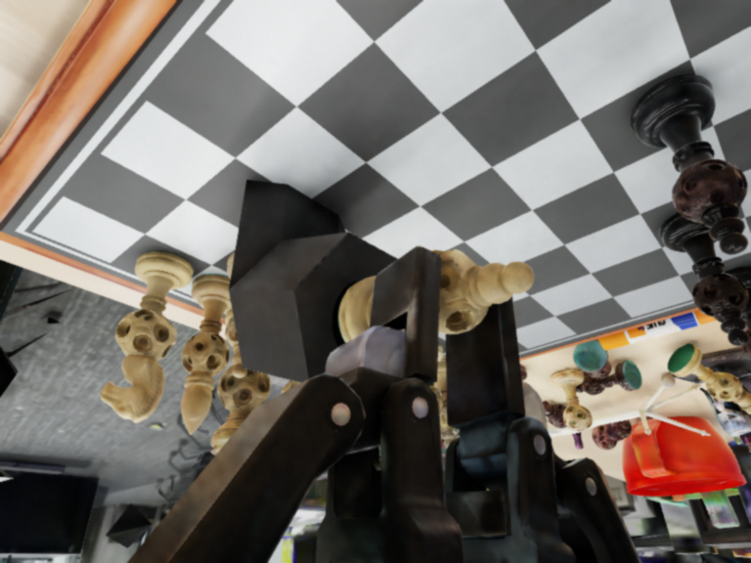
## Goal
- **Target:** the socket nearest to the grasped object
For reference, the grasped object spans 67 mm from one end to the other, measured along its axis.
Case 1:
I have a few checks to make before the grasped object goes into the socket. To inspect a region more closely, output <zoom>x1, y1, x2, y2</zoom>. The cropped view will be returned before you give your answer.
<zoom>190, 110, 600, 520</zoom>
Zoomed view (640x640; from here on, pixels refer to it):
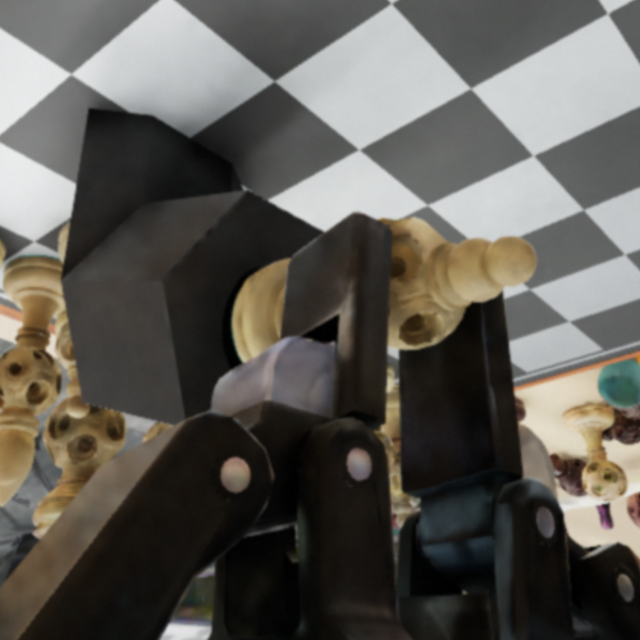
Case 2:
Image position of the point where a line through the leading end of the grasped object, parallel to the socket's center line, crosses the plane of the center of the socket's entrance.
[256, 325]
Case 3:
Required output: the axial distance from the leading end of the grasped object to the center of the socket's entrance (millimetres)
9.2 mm
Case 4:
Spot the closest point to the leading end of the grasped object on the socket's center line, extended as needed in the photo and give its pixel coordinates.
[296, 326]
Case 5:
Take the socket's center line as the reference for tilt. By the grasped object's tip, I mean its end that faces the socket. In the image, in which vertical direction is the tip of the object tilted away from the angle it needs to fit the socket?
Down
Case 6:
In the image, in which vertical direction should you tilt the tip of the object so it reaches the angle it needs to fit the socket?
Up
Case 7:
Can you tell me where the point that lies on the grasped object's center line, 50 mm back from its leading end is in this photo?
[443, 275]
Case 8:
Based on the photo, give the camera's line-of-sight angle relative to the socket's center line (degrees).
41 degrees
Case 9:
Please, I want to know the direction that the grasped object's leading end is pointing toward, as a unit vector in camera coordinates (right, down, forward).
[-0.54, 0.24, 0.81]
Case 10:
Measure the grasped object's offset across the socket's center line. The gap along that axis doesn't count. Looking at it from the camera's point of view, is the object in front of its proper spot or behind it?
front
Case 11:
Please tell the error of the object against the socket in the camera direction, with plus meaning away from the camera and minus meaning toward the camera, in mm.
-3.8 mm
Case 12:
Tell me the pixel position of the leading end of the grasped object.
[284, 327]
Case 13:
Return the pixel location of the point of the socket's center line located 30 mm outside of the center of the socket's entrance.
[367, 331]
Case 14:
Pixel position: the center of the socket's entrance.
[269, 324]
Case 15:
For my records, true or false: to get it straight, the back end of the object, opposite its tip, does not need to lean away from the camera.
False
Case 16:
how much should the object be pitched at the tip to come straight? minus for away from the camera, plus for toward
+11°
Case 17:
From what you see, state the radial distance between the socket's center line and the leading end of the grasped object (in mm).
3.9 mm
